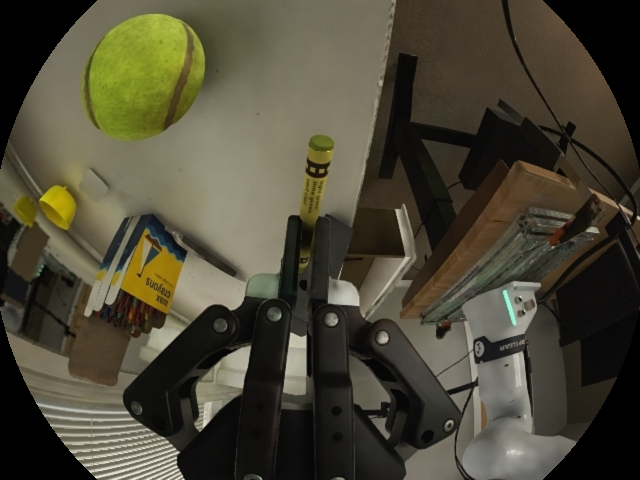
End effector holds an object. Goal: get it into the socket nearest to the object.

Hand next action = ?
Swing the object's tail end 16 deg right, pivoting on its leading end. Move the object 6.6 mm right and 4.9 mm down in the image. Then push it straight in.
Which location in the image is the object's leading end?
[299, 271]
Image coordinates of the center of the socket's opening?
[304, 285]
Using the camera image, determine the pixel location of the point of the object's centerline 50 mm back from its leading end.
[307, 222]
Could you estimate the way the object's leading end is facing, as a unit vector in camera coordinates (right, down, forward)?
[-0.14, 0.55, 0.82]
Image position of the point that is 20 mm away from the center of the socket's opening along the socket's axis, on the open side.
[317, 273]
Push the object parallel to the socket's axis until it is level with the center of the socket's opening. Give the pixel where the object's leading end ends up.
[295, 276]
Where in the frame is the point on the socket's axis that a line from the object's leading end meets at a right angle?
[309, 280]
